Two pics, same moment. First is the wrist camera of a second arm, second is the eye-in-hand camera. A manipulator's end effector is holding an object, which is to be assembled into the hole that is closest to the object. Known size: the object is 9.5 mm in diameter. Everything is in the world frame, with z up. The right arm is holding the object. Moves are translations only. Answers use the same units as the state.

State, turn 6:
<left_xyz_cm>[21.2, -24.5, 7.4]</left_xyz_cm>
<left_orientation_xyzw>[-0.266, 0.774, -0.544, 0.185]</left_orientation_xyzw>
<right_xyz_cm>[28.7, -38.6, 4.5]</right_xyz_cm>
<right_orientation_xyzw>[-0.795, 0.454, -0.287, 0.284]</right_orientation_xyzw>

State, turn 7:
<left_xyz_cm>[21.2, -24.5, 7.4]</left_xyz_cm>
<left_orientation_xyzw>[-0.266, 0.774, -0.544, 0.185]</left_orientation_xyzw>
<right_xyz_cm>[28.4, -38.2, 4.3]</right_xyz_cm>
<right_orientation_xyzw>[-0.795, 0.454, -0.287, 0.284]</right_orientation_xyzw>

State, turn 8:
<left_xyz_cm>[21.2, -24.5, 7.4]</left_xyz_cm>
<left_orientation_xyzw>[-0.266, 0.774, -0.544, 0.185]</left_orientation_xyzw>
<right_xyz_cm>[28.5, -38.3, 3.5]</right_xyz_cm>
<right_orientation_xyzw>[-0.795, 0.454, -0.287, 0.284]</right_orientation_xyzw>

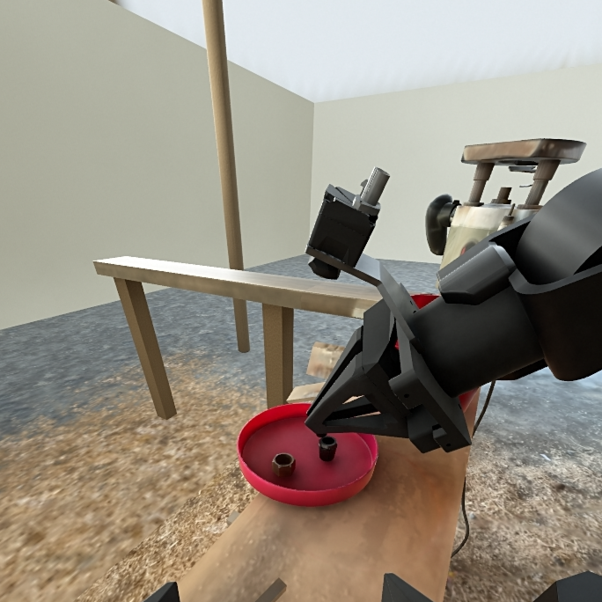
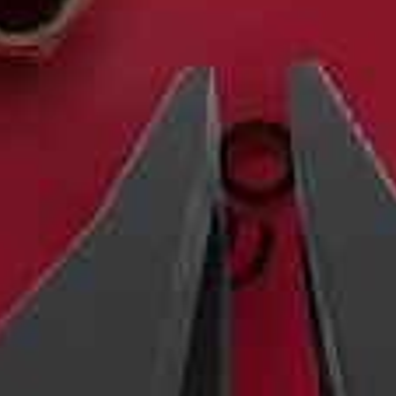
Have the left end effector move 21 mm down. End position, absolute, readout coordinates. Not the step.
[21.2, -24.5, 5.3]
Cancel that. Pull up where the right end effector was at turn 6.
[28.7, -38.6, 4.5]
